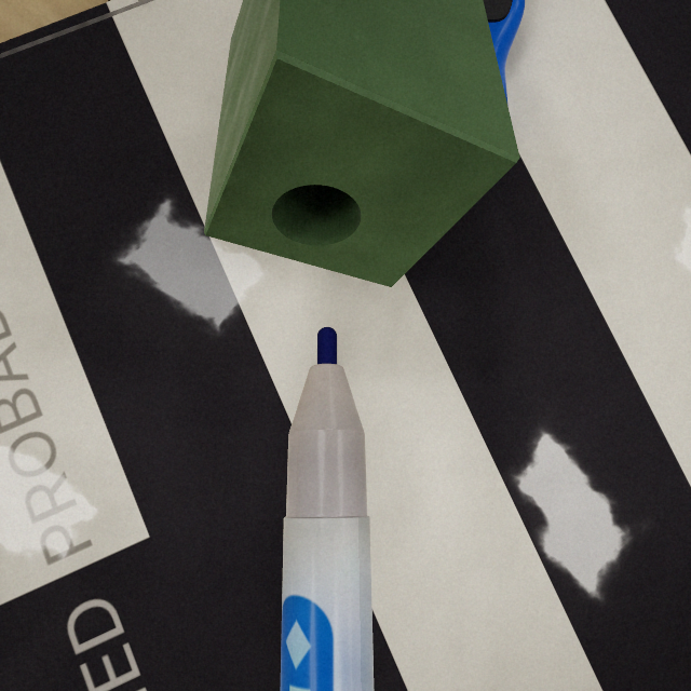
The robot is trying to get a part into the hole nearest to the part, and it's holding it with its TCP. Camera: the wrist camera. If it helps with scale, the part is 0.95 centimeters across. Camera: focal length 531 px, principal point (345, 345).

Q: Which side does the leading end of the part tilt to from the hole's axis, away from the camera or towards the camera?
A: Towards
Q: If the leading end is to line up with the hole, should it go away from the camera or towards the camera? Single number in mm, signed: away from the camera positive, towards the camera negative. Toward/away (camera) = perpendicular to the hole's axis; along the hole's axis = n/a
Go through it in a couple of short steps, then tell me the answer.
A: Leading end at (327, 327), hole at (316, 217)
Gap along the axis ≈ 12.0 mm
Pushed straight in, it lands at (327, 249)
Its miss has a component of 32.0 px away from the camera
Scale that way ≈ 5.11 px/mm
Offset = 32.0 / 5.11 = 6.3 mm
So: -6.3
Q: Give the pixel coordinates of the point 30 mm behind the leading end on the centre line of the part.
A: (327, 595)
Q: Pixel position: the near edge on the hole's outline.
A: (316, 184)
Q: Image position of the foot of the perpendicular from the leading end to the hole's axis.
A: (315, 299)
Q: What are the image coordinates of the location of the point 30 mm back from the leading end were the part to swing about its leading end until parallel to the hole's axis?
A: (326, 598)
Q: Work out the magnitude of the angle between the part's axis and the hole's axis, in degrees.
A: 11°
